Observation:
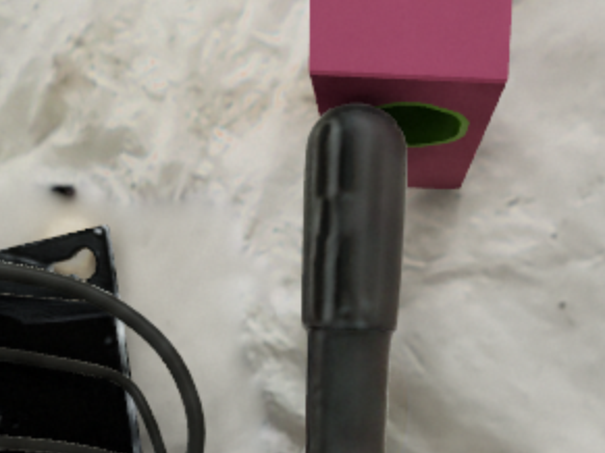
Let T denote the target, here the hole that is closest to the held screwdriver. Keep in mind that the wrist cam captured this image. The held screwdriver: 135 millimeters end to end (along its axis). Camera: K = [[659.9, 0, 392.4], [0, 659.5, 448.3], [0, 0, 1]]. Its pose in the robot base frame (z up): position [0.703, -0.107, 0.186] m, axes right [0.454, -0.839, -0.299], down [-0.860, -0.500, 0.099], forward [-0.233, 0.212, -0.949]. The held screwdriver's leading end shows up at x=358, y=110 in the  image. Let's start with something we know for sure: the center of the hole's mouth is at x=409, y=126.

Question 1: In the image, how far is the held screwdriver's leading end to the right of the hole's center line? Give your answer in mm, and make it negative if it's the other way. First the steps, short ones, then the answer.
Leading end at x=358, y=110, hole at x=409, y=126
Gap along the axis ≈ 2.1 mm
Pushed straight in, it lands at x=358, y=99
Its miss has a component of 51.3 px to the left
Scale that way ≈ 4.91 px/mm
Offset = 51.3 / 4.91 = 10.4 mm
So: -10.4
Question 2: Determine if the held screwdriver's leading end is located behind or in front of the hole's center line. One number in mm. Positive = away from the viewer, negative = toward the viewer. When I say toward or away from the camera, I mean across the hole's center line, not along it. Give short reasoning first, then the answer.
Leading end at x=358, y=110, hole at x=409, y=126
Gap along the axis ≈ 2.1 mm
Pushed straight in, it lands at x=358, y=99
Its miss has a component of 24.4 px toward the viewer
Scale that way ≈ 1.91 px/mm
Offset = 24.4 / 1.91 = 12.8 mm
So: -12.8
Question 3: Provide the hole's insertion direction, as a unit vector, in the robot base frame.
[0.90, 0.44, 0.00]
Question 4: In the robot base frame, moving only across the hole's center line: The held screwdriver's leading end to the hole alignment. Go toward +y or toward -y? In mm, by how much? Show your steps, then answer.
Move to the right ≈ 10.5 mm, along [0.42, -0.85, -0.32]
Move away from the viewer ≈ 12.8 mm, along [-0.14, 0.29, -0.95]
y: 10.5 × -0.85 + 12.8 × 0.29 = -5.2 mm
So: 5.2 mm -y
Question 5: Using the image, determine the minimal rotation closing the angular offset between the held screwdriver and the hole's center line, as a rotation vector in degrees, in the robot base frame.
[-1, 1, 0]
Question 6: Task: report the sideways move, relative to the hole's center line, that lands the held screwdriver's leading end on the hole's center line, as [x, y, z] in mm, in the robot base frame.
[2.6, -5.2, -15.5]
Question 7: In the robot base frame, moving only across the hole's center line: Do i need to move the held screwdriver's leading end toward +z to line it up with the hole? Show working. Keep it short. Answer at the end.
Move to the right ≈ 10.5 mm, along [0.42, -0.85, -0.32]
Move away from the viewer ≈ 12.8 mm, along [-0.14, 0.29, -0.95]
z: 10.5 × -0.32 + 12.8 × -0.95 = -15.5 mm
So: no
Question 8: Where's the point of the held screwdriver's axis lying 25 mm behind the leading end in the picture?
x=354, y=243
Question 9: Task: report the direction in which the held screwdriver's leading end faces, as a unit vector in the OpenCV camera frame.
[0.04, -0.99, -0.14]
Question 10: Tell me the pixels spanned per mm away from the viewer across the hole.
1.7
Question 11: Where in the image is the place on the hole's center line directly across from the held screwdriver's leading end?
x=408, y=136
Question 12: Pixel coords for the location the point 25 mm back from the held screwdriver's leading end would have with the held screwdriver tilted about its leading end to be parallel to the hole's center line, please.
x=354, y=243
